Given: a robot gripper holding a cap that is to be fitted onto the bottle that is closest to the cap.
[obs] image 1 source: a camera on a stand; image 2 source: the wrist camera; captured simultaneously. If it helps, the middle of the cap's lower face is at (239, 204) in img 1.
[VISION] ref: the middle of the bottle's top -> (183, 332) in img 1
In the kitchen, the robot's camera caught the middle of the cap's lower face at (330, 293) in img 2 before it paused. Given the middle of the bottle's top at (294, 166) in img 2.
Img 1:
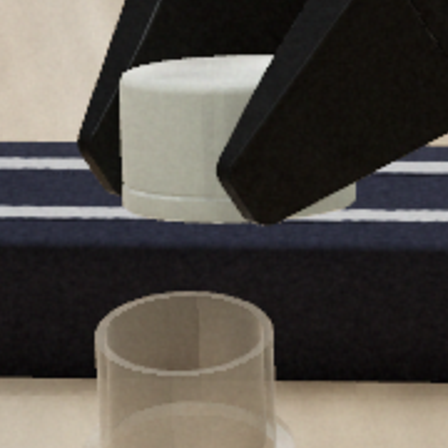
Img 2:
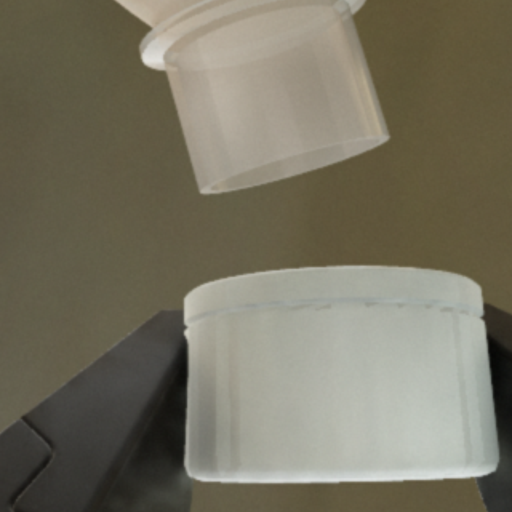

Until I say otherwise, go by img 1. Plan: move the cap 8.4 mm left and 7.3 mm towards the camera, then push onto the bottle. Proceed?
No. Swing the cap's tail end 18° towards the camera, pivoting on its leading end. Then make that move, and slide it straight on.
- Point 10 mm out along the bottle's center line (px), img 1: (181, 268)
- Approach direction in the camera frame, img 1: [0.02, 0.89, 0.45]
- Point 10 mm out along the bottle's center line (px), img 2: (317, 243)
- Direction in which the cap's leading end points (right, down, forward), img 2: [-0.02, -0.94, 0.33]
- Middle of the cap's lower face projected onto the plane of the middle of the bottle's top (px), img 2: (290, 156)
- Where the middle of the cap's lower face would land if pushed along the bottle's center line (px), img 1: (242, 306)

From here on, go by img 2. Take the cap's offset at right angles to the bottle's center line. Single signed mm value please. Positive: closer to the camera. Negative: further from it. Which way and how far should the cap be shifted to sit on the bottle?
-11.1

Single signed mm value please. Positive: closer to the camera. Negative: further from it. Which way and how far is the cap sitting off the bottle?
11.1
